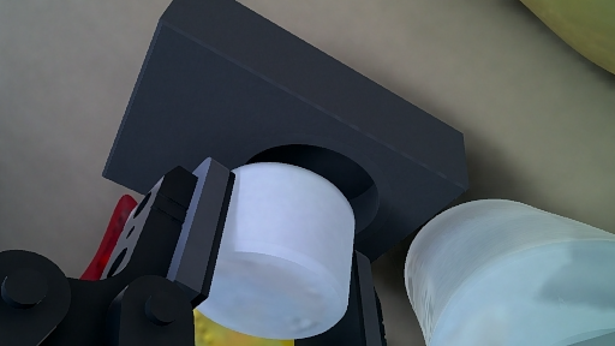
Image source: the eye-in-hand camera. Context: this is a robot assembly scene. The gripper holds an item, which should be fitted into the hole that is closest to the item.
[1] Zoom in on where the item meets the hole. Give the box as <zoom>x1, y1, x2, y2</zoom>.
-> <zoom>130, 40, 420, 330</zoom>
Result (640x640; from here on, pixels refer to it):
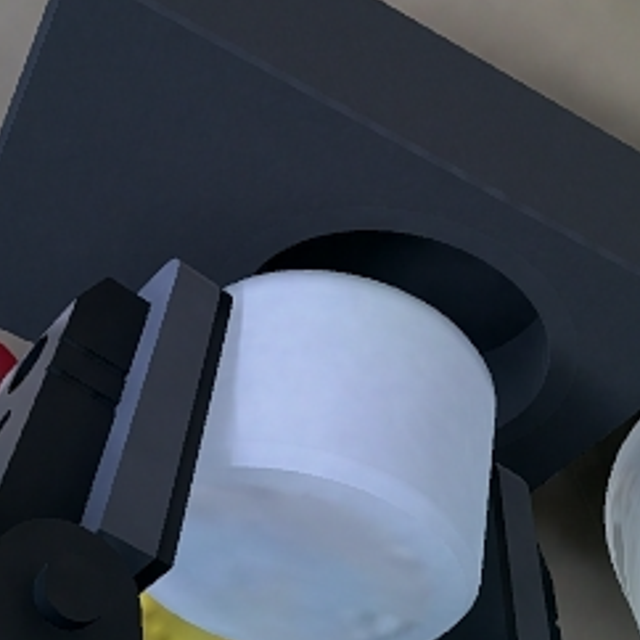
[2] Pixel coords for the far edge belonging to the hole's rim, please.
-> (367, 441)
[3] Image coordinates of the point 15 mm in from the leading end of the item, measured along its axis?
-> (308, 491)
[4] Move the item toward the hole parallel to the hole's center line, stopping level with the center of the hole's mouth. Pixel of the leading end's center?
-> (346, 328)
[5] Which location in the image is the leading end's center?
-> (333, 383)
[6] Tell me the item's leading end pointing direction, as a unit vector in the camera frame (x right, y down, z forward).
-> [0.14, -0.70, 0.70]
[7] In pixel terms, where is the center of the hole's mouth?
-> (389, 348)
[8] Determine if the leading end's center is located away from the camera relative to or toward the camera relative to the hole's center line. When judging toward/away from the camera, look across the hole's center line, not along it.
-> Toward
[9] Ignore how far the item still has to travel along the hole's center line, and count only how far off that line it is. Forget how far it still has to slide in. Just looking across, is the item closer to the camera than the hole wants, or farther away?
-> closer
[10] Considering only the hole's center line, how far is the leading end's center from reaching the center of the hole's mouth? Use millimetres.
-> 9 mm
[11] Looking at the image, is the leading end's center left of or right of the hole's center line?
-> Left
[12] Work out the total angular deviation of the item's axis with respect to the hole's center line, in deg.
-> 0.2
